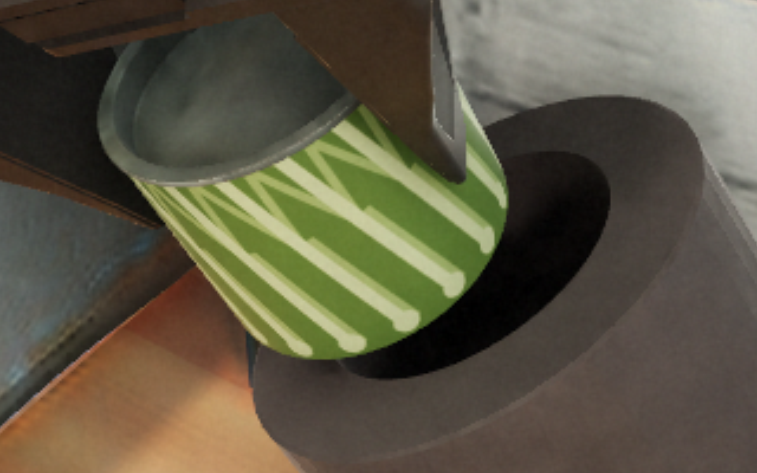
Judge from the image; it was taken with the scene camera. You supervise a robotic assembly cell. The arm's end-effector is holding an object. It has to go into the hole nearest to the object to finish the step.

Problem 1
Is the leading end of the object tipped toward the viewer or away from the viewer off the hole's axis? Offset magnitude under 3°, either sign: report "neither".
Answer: Away
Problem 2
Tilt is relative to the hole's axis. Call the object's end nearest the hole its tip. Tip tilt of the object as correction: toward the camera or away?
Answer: As correction, the tip should be tilted 16° toward the camera.
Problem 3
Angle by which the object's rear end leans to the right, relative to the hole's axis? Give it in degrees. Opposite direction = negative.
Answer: 3
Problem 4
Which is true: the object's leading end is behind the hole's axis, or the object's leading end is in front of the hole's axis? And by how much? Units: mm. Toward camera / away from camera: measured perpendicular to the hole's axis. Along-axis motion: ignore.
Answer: 9.2 mm behind
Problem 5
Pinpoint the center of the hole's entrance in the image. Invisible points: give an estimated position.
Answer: [464, 257]
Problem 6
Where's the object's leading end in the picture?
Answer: [366, 233]
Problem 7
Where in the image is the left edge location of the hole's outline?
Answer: [332, 353]
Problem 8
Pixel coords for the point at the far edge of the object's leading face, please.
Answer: [316, 154]
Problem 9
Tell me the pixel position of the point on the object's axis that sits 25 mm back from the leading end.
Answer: [317, 156]
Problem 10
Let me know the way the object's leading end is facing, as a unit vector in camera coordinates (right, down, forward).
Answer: [0.40, 0.70, 0.59]
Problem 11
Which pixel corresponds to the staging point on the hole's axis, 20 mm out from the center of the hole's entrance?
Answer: [416, 188]
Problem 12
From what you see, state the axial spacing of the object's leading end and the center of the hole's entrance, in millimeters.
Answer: 14.0
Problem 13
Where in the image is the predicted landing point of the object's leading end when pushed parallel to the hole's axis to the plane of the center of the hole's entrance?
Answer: [399, 279]
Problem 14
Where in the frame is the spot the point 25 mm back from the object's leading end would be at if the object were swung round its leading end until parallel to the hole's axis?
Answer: [302, 146]
